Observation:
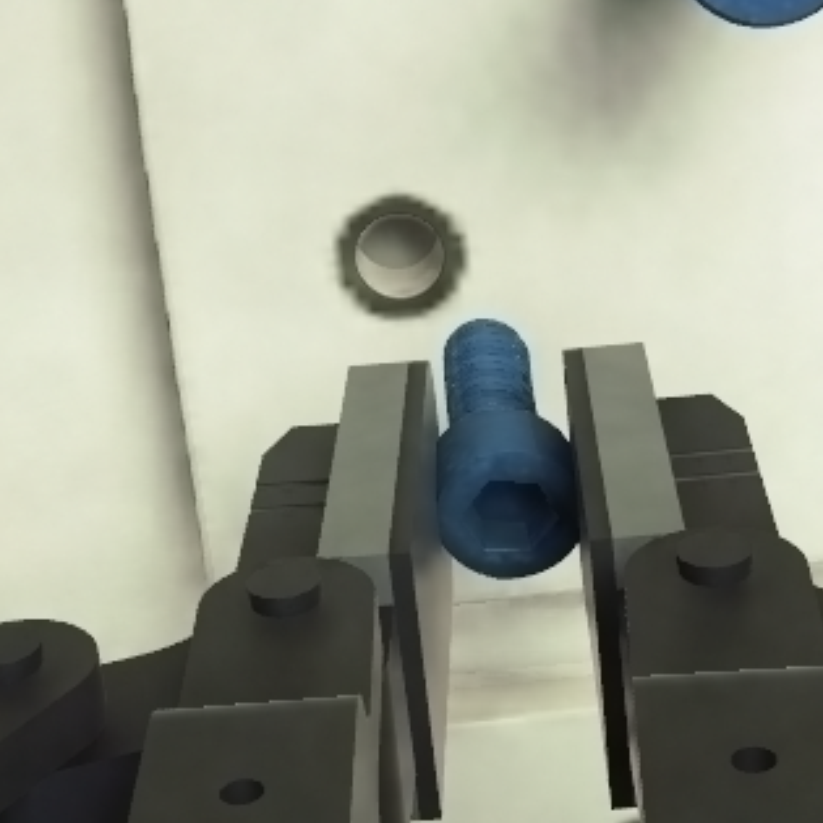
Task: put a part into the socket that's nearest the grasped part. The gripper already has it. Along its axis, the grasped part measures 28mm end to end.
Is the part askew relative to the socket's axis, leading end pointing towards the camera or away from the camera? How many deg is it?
towards, 7°
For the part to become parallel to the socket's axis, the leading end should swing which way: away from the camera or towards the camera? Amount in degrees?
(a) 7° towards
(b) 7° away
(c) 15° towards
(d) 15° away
b
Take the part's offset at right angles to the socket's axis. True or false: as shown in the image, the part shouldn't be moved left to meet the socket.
False
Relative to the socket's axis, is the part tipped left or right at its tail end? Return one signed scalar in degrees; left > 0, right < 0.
+1
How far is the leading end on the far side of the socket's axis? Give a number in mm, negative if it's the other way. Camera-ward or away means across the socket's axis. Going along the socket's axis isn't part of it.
+3.0
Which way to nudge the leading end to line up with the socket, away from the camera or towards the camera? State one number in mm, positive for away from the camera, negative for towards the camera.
-3.0
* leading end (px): (485, 355)
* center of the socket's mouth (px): (399, 258)
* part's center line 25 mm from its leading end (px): (507, 499)
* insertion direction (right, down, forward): [-0.02, -0.34, 0.94]
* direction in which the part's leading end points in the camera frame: [-0.01, -0.45, 0.89]
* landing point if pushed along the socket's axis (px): (467, 274)
